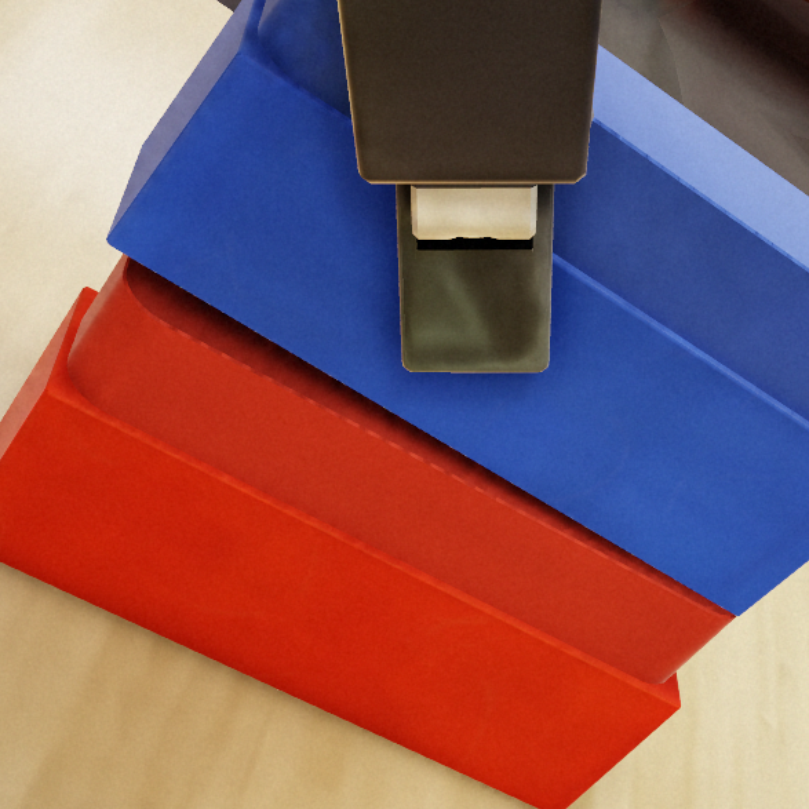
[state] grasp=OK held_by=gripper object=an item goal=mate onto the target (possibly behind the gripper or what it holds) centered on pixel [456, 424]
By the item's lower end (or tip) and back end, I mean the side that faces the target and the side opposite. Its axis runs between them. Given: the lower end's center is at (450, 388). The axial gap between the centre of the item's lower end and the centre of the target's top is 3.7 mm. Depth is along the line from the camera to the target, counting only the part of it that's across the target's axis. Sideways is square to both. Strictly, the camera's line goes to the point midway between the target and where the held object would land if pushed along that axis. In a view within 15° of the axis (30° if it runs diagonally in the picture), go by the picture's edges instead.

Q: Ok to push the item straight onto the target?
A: Not yet. Tilt the item's back end 3.0° left, pivoting on its lower end. Move the item 4.7 mm right and 1.6 mm closer to the camera. Then push it straight on.
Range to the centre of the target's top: 25.9 cm
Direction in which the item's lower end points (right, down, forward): [-0.58, 0.63, 0.52]
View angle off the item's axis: 60.4°
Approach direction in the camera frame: [-0.54, 0.66, 0.51]
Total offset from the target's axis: 5.0 mm
